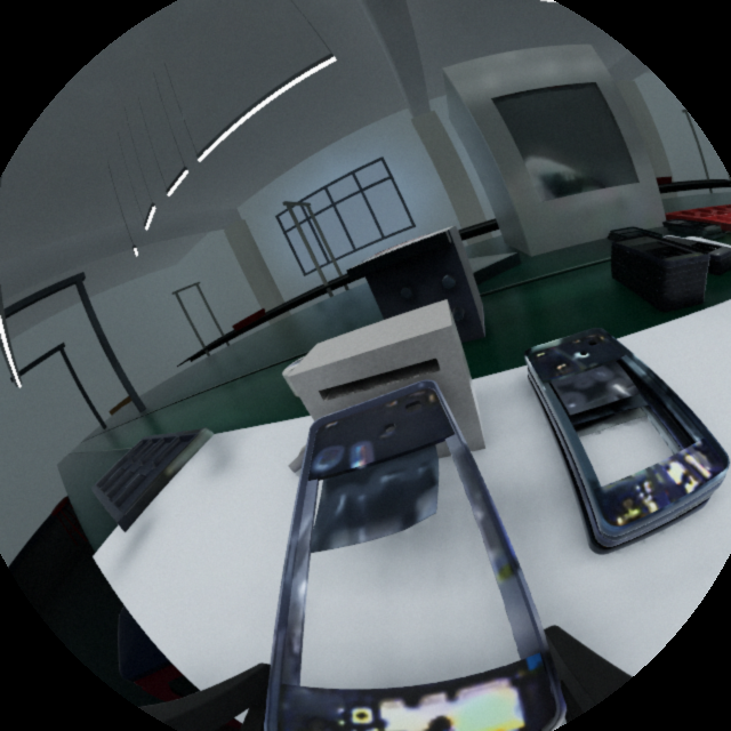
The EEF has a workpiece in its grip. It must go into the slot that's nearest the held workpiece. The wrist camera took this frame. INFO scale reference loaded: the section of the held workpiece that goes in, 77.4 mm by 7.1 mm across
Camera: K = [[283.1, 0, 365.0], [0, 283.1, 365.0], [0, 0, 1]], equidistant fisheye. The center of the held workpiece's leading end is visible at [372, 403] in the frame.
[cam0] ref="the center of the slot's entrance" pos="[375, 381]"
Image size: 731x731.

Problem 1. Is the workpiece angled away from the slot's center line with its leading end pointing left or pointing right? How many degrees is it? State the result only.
Left, 13°

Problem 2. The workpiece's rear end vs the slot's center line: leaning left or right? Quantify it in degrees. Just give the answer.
Right, 13°

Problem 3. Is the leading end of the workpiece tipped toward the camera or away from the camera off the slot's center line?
Away

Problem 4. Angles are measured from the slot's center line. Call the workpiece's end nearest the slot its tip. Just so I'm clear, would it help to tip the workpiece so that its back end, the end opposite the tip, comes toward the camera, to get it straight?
No

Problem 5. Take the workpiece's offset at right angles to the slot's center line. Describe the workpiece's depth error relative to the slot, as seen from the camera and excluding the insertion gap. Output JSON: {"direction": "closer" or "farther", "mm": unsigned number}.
{"direction": "farther", "mm": 8.3}

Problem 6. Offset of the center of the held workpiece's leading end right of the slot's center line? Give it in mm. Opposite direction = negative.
+2.7

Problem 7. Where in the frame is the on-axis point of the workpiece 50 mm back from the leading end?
[378, 465]

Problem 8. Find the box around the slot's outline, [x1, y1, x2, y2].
[318, 357, 440, 401]

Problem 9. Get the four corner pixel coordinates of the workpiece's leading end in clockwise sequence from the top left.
[317, 417], [426, 378], [429, 388], [322, 426]

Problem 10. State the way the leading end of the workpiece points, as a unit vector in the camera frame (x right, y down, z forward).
[-0.03, -0.43, 0.90]

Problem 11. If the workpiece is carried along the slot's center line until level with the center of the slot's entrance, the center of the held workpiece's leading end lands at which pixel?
[375, 393]

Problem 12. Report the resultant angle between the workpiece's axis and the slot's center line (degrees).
15°
